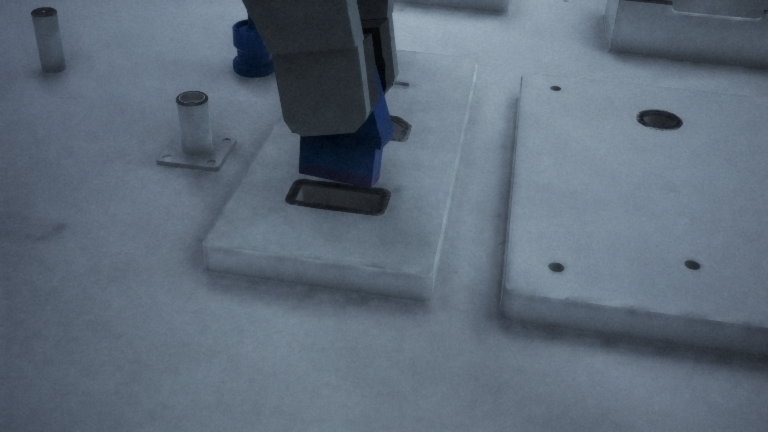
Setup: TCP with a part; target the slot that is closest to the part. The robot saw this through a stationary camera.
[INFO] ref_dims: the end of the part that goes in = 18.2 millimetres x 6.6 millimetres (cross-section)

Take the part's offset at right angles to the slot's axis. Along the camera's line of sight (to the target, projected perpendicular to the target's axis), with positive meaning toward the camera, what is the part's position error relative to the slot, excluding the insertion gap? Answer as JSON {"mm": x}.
{"mm": -2}
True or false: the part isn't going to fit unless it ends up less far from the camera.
True
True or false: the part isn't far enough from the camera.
False
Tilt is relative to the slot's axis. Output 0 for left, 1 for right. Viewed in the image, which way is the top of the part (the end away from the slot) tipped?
1
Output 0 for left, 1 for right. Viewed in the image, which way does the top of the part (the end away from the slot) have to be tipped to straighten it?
0
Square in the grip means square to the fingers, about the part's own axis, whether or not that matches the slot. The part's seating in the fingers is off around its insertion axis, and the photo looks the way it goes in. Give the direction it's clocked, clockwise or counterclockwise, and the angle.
clockwise, 5°
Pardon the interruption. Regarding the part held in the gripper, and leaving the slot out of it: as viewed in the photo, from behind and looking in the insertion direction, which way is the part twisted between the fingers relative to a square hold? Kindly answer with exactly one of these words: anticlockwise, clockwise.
clockwise
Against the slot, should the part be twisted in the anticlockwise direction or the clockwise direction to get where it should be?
anticlockwise
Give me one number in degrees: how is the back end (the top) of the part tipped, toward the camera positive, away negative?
-9°
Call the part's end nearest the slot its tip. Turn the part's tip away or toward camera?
away
